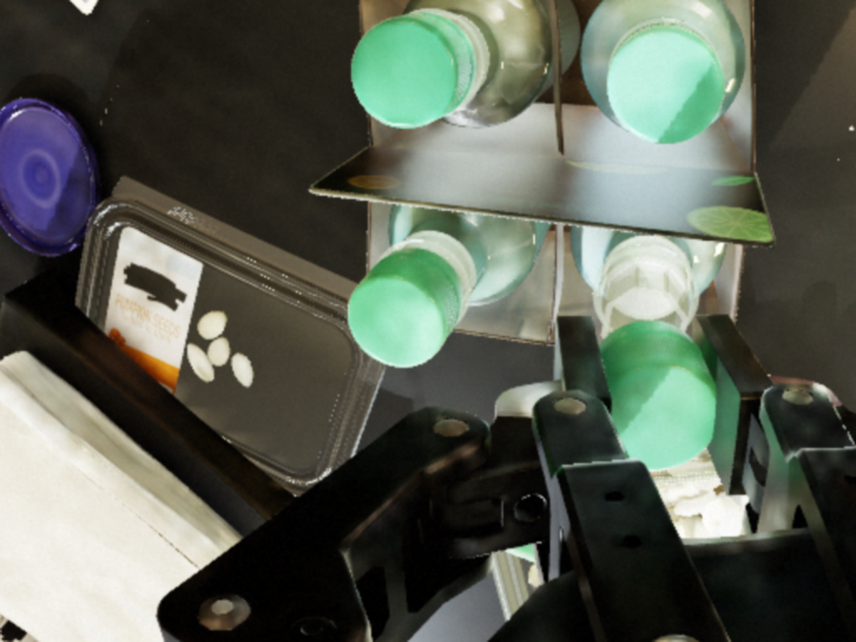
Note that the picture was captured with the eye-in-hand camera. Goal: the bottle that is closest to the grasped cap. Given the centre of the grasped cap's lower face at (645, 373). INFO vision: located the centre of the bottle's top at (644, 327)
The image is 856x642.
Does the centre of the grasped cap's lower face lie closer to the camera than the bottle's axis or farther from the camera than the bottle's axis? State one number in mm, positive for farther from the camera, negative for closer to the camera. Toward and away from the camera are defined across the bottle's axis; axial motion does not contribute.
+3.2
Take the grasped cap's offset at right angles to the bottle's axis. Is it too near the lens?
No
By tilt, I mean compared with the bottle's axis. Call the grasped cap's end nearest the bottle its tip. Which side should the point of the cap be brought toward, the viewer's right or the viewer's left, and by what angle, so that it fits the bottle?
The viewer's right, 9°
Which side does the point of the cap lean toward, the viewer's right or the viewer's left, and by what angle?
The viewer's left, 9°
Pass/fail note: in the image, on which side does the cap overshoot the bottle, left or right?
Right
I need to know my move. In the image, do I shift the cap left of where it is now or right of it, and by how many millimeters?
Left of it, 0.7 mm
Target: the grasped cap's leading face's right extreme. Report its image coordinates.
(702, 372)
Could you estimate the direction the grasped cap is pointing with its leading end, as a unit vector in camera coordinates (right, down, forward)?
[0.01, -0.26, 0.97]
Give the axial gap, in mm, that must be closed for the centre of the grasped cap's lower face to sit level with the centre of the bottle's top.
17.0 mm
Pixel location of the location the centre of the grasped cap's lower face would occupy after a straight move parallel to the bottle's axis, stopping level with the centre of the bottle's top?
(646, 340)
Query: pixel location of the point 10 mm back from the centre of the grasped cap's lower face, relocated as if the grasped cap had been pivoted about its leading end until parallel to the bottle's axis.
(644, 396)
